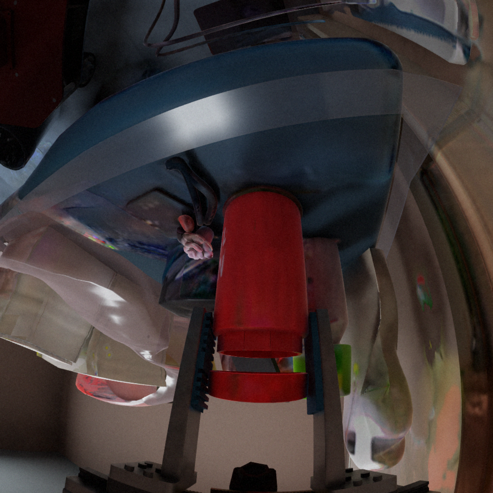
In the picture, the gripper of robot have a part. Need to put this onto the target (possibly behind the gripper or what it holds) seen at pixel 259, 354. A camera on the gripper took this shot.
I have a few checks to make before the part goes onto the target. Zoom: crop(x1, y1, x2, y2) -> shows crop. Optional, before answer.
crop(150, 270, 330, 450)
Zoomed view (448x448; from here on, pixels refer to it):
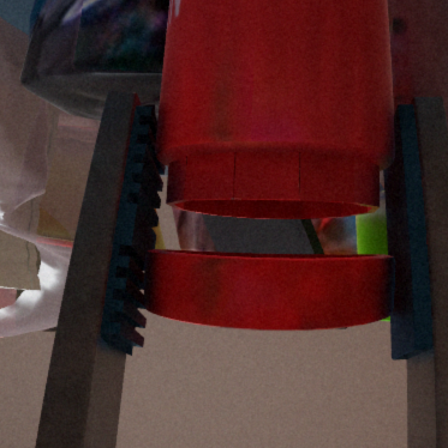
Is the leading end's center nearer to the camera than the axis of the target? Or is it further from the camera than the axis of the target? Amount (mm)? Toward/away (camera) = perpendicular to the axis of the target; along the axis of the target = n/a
Hard to tell from this view: probably between 8.0 mm nearer and 3.0 mm further. I'd look again from closer, or from another side.
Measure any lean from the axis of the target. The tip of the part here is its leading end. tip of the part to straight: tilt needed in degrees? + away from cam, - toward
+2.4°
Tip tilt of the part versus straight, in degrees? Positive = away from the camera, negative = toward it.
-2.4°
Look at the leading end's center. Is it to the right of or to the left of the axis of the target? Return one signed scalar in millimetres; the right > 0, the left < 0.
-0.3
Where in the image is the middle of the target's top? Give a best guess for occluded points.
[273, 210]
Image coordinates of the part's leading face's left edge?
[147, 248]
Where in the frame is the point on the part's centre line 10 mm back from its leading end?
[268, 305]
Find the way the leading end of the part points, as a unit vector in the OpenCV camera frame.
[0.04, -0.88, 0.48]
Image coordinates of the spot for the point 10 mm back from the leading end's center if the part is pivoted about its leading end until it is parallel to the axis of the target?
[268, 305]
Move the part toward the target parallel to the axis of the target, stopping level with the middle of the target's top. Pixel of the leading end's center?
[271, 210]
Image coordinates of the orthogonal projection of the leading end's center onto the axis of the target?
[271, 255]
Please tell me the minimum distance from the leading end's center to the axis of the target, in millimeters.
0.3
